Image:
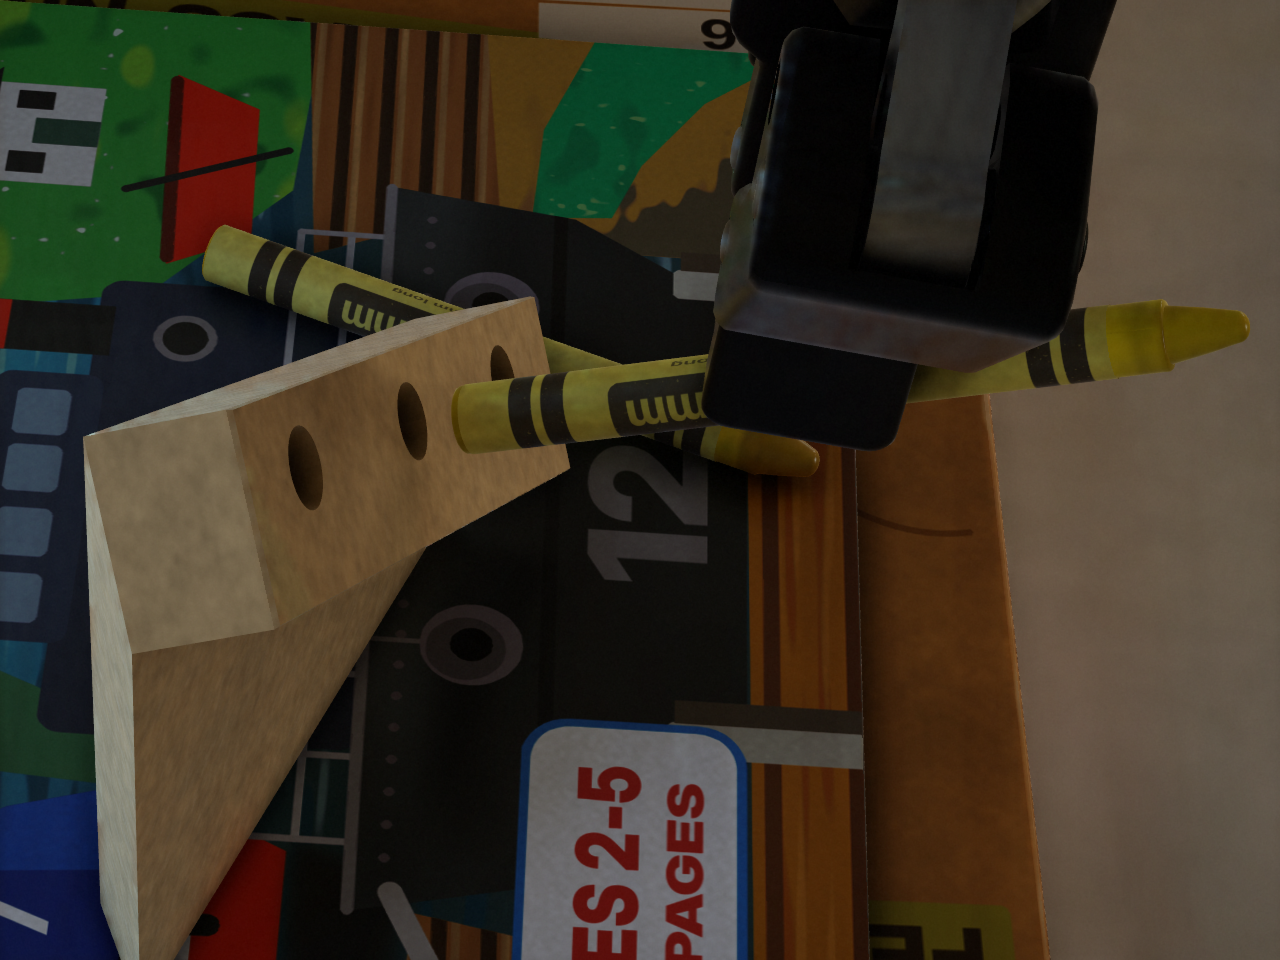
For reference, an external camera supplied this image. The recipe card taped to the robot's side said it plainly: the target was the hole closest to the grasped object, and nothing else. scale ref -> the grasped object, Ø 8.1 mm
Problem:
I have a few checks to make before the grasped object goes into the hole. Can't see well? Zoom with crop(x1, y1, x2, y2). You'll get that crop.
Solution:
crop(300, 240, 650, 590)
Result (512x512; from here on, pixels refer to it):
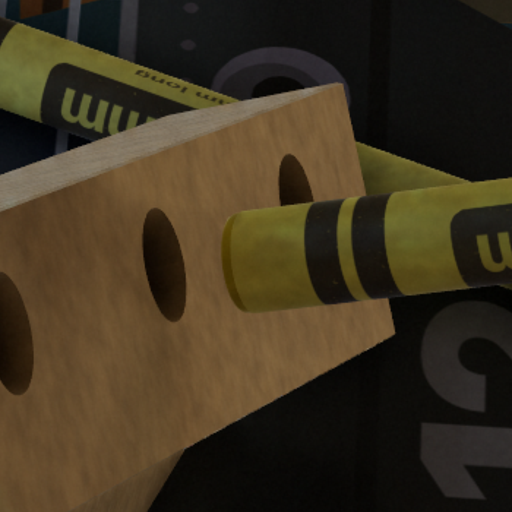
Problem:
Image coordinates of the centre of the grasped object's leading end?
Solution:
[237, 263]
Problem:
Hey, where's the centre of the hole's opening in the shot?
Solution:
[164, 265]
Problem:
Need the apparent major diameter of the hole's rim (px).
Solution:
117 px
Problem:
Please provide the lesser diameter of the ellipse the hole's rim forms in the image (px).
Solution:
39 px
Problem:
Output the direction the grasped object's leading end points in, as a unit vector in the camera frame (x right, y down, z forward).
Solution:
[-0.95, 0.11, 0.31]
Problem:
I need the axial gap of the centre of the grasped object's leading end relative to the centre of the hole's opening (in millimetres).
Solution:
6.0 mm
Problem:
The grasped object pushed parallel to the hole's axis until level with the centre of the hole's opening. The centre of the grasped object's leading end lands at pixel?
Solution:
[167, 276]
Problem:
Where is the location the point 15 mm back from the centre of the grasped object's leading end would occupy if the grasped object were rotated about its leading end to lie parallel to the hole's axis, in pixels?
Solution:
[417, 230]
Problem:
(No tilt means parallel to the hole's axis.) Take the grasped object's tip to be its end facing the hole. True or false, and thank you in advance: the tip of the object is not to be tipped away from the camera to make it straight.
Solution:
True
